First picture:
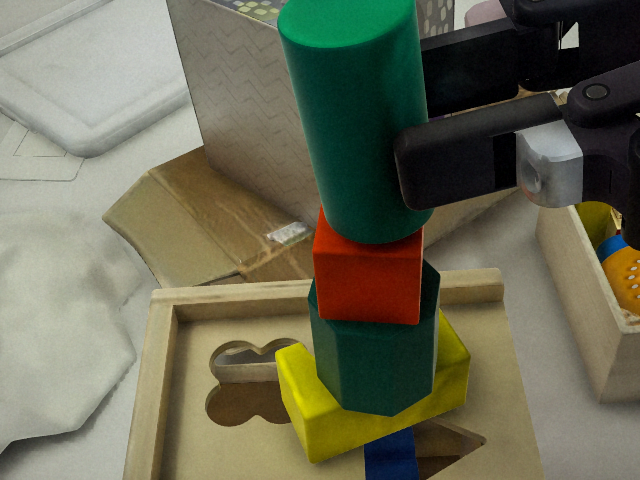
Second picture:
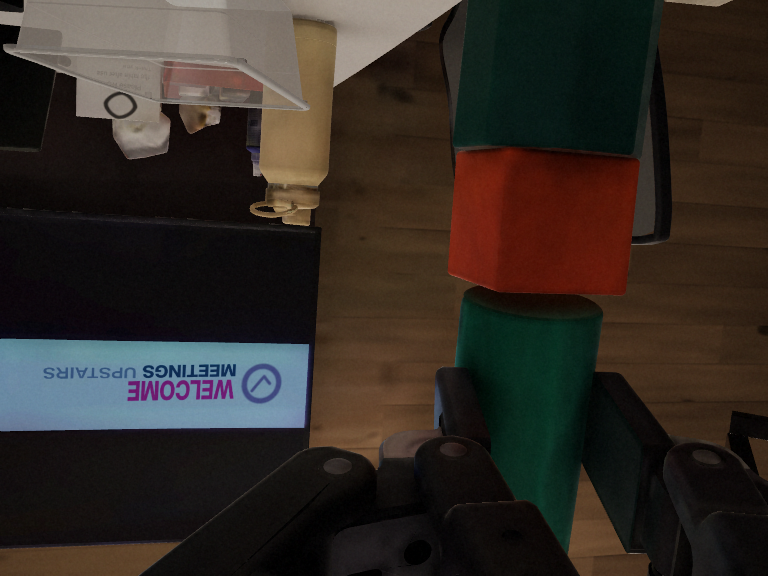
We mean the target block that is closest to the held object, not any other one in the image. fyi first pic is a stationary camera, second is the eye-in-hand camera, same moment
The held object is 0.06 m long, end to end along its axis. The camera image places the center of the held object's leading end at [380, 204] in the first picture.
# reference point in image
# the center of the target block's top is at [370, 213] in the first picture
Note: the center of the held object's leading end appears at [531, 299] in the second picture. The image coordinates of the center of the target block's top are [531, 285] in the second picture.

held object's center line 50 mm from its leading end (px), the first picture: [350, 46]
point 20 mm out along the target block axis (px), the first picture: [369, 156]
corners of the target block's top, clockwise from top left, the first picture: [324, 175], [425, 179], [421, 256], [311, 251]
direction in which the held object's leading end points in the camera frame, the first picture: [0.19, 0.68, 0.71]
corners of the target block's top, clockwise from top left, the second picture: [445, 275], [560, 279], [627, 296], [494, 292]
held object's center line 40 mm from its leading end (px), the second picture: [511, 465]
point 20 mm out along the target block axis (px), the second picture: [523, 373]
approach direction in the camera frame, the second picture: [0.07, -0.99, -0.12]
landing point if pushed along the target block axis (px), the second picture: [533, 286]
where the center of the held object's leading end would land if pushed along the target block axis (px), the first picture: [380, 211]
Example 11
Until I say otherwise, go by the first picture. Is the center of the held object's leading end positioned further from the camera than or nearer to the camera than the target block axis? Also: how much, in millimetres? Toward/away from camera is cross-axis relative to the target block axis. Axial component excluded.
further, 0.6 mm
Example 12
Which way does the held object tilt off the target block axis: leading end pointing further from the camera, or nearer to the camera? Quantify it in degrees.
further, 1.1°
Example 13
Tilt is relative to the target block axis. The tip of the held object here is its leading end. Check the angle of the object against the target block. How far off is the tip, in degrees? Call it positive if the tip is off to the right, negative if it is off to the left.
+7.2°
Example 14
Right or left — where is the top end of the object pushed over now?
It is pushed over to the left.
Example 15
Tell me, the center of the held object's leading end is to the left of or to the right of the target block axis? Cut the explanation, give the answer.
right
